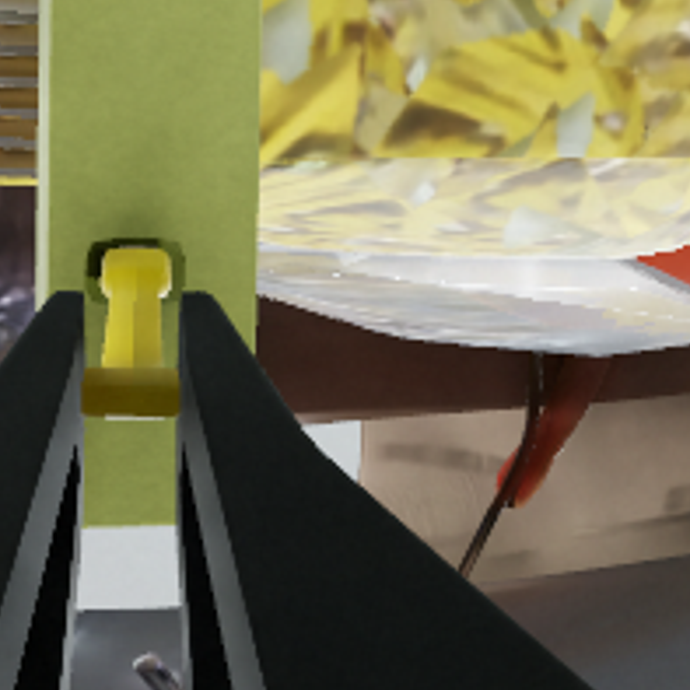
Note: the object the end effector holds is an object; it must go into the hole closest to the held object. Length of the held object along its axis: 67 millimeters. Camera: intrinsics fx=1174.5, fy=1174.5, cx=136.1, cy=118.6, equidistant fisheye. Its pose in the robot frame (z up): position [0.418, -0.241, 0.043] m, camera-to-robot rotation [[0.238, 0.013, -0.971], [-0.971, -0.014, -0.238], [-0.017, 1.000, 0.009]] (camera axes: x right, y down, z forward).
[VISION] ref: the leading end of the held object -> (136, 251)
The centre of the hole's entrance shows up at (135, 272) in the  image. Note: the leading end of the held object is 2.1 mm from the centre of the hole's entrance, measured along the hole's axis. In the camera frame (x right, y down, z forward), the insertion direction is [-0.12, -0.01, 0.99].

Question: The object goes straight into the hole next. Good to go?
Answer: Not yet. Swing the object's rear end 7.3° right and 5.4° up in the image, pivoting on its leading end. Move the object 3.4 mm down in the image. Then push it straight in.
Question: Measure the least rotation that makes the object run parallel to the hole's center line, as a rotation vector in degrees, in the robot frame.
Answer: [-1, 6, -7]
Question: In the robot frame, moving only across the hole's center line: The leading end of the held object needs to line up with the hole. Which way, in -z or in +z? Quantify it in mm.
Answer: +z, 3.4 mm
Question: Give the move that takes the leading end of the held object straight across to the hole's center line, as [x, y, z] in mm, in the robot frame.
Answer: [0.0, -0.1, 3.4]
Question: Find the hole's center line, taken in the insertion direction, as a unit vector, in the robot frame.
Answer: [-0.99, -0.12, 0.00]
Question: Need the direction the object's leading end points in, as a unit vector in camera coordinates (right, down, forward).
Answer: [0.01, -0.11, 0.99]
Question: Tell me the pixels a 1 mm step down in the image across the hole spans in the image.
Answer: 6.5
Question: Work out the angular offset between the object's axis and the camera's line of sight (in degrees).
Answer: 12.6°
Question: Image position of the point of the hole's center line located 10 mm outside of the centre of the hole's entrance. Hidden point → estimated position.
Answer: (143, 281)
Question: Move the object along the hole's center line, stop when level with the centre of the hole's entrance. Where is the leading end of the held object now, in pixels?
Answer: (135, 250)
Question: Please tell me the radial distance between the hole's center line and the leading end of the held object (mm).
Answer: 3.4 mm
